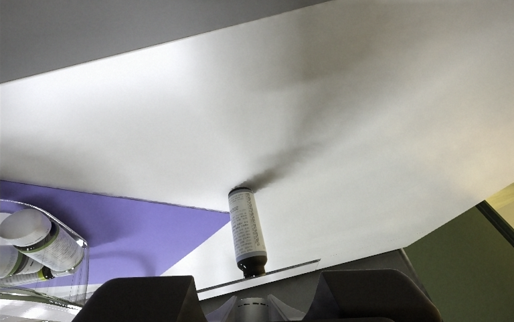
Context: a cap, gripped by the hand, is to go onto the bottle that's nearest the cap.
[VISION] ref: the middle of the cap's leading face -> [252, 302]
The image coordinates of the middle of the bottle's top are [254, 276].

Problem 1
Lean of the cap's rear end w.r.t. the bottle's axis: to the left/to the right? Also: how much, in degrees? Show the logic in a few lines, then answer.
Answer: Leading end at [252, 302]
10 mm back along its center line: [252, 320]
If it were straight, that would be at [255, 320]
The difference has a component of 2.5 px to the left
At about 1.59 px/mm, that's 2.5 / 1.59 = 1.6 mm
Its rear end leans asin(1.6 / 10) = 9° that way, so its leading end points to the right
Answer: left, 9°

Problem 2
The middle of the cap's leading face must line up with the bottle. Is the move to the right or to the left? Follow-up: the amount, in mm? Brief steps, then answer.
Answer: Leading end at [252, 302], bottle at [254, 276]
Gap along the axis ≈ 15.1 mm
Pushed straight on, it lands at [248, 277]
Its miss has a component of 6.4 px to the left
Scale that way ≈ 1.4 px/mm
Offset = 6.4 / 1.4 = 4.6 mm
Answer: right, 4.6 mm

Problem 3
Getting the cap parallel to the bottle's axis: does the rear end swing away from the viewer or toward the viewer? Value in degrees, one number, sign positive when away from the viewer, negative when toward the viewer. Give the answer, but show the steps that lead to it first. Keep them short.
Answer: If it were straight, the cap would be seen about 86° from end-on
It's seen about 76° from end-on
Its rear end leans 86 - 76 = 10° toward the viewer, so its leading end points away from the viewer
Answer: 10
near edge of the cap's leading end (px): [252, 297]
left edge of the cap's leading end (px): [236, 303]
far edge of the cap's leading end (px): [253, 306]
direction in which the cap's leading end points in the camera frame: [-0.03, -0.67, 0.74]
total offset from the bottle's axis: 4.9 mm
